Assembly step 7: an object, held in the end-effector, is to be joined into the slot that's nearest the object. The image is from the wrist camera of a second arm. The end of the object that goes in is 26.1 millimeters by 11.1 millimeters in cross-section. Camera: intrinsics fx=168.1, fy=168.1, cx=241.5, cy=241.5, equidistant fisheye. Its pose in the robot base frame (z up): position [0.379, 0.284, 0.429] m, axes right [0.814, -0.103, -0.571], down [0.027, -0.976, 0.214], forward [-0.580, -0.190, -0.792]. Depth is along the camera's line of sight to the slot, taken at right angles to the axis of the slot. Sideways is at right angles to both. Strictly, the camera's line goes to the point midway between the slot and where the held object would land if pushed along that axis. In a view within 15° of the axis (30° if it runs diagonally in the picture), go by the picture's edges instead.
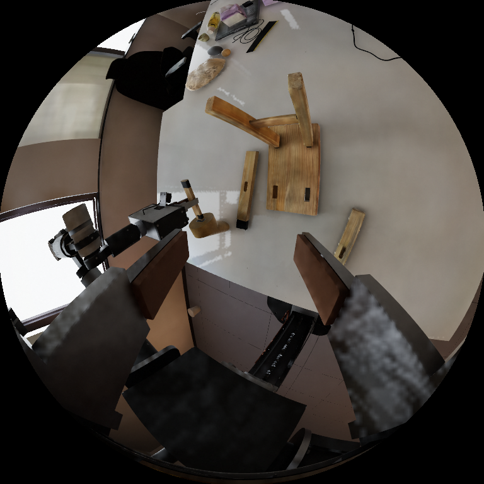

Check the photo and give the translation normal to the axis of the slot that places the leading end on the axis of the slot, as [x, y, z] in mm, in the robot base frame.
[0.0, -0.8, 1.4]

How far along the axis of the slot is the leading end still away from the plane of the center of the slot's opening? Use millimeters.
Unclear from this far: roughly 0 to 41 mm. A closer look would settle it.

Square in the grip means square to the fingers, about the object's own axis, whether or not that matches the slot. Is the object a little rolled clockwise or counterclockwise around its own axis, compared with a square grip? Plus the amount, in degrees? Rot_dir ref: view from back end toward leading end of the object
Hard to tell from this view: probably between 29 deg clockwise and 26 deg counterclockwise. A closer look or another angle would help.
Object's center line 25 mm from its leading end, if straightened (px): (197, 212)

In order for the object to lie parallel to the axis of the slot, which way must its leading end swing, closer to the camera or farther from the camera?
Closer
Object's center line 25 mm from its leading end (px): (197, 212)
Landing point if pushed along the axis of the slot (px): (201, 219)

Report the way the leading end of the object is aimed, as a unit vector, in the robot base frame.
[-0.22, -0.83, -0.51]

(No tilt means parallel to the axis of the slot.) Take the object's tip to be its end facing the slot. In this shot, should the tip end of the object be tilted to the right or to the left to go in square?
It should be tilted to the right.

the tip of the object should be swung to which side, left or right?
right
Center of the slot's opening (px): (200, 220)

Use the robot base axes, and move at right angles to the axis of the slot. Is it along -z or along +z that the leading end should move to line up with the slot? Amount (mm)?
Unclear from this view: probably between 8.0 mm -z and 10.0 mm +z. I'd look again from closer, or from another side.
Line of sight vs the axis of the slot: 66 deg
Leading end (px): (200, 219)

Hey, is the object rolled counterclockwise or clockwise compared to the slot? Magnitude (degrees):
Unclear from this view: probably between 19 deg clockwise and 37 deg counterclockwise. I'd look again from closer, or from another side.
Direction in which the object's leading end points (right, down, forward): [0.20, 0.70, 0.69]

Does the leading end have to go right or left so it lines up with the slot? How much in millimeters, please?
Can't tell exactly from this view: somewhere between 8.0 mm left and 5.0 mm right. I'd look again from closer, or from another side.
